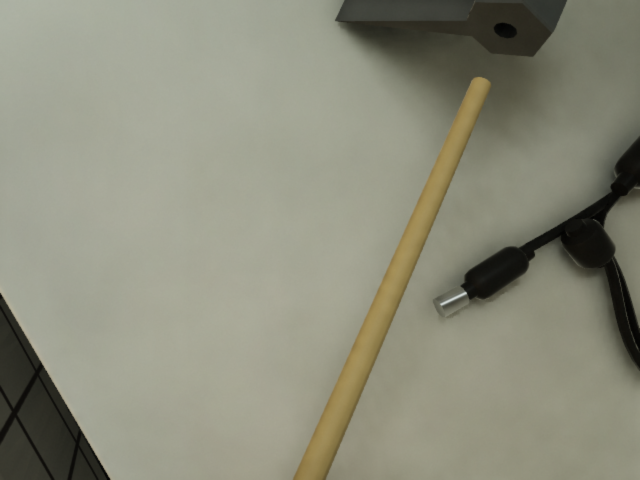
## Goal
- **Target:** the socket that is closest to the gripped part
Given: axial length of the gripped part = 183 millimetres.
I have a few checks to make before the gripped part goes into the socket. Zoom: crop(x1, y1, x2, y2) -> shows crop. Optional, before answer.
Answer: crop(340, 0, 640, 300)
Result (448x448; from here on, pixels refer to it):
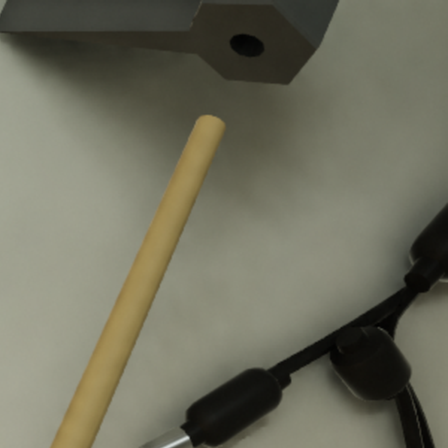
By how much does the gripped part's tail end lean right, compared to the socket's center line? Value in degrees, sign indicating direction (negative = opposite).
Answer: 0.3
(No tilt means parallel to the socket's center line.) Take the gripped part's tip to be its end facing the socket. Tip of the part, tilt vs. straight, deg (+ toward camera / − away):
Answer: -5.2°
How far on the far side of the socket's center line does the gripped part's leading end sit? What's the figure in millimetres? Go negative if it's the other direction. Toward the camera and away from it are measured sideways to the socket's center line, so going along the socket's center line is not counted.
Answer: -4
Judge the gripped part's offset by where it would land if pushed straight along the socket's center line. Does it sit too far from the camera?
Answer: No.
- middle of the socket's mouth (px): (246, 45)
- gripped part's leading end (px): (211, 124)
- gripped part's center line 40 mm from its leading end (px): (106, 365)
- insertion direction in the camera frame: [0.42, -0.90, 0.11]
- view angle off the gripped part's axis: 56.0°
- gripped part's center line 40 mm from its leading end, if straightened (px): (102, 369)
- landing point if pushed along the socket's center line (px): (252, 30)
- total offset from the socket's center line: 4 mm
